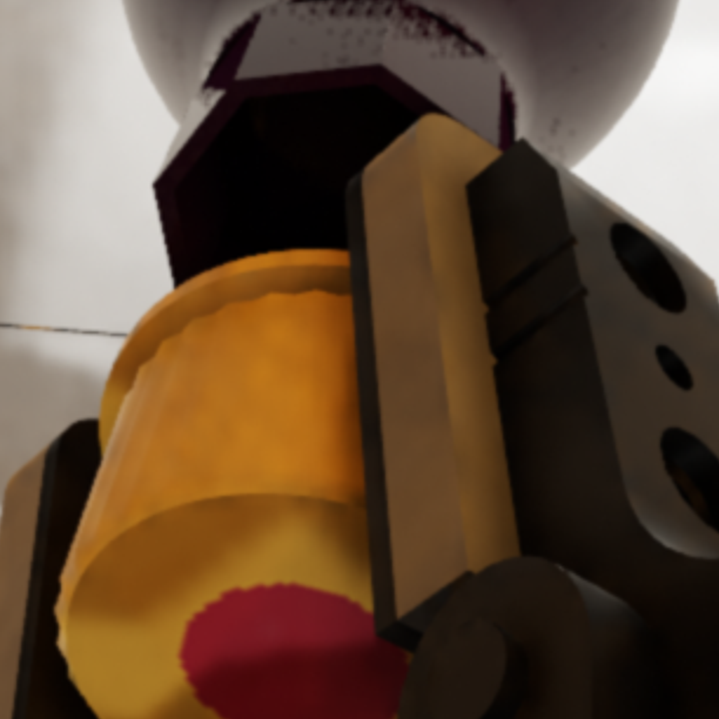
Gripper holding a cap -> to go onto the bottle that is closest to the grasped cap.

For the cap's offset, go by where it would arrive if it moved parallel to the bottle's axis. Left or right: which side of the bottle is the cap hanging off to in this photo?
right
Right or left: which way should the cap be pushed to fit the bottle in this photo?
It should be pushed to the left.
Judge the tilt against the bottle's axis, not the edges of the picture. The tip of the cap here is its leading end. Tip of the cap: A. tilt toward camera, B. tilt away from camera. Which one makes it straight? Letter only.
B
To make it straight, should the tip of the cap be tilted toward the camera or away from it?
The tip should be tilted 9° away from the camera.
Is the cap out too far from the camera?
Yes
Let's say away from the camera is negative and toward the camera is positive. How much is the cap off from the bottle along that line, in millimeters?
-12.2 mm
